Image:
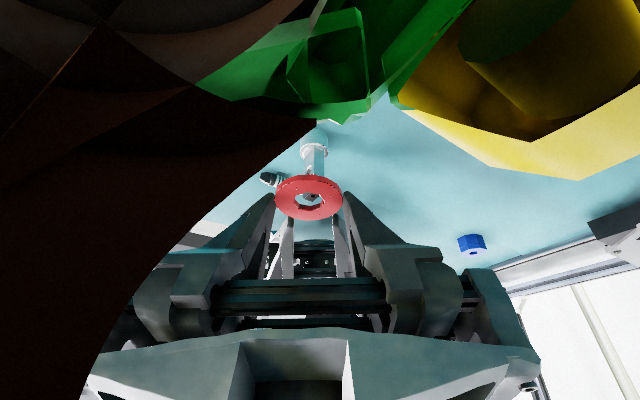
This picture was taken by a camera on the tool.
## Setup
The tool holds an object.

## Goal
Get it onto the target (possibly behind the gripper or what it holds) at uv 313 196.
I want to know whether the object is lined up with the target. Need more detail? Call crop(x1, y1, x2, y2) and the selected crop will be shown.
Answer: crop(250, 140, 350, 240)
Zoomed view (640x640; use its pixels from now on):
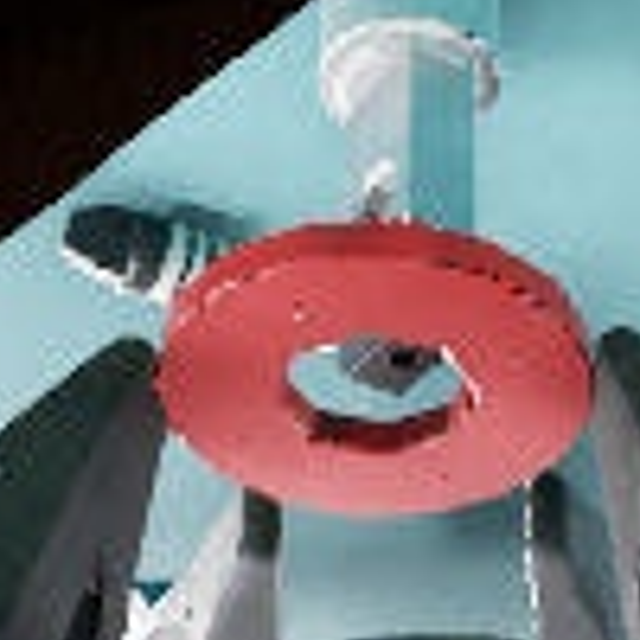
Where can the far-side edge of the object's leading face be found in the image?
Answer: [375, 480]
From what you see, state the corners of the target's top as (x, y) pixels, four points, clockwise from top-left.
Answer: [340, 377], [408, 317], [470, 342], [400, 400]
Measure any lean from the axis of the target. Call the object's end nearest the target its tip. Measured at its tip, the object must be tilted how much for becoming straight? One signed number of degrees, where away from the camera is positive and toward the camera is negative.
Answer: -3°
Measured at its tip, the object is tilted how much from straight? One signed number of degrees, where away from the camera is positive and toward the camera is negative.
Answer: +3°
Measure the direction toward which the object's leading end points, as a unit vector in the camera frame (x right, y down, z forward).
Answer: [0.00, -0.80, 0.60]
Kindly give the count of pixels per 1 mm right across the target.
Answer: 9.5
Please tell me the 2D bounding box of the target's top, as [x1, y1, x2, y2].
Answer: [340, 317, 470, 400]
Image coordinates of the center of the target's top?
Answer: [404, 360]
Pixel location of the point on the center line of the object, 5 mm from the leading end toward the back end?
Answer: [375, 400]
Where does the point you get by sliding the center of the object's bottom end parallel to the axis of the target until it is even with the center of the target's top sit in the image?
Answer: [377, 320]
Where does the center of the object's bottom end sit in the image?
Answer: [376, 360]
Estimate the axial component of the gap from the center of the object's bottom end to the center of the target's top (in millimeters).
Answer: 5 mm
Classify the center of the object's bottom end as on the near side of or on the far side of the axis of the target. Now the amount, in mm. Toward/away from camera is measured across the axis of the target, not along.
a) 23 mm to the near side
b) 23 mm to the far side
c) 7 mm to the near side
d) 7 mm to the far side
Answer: c
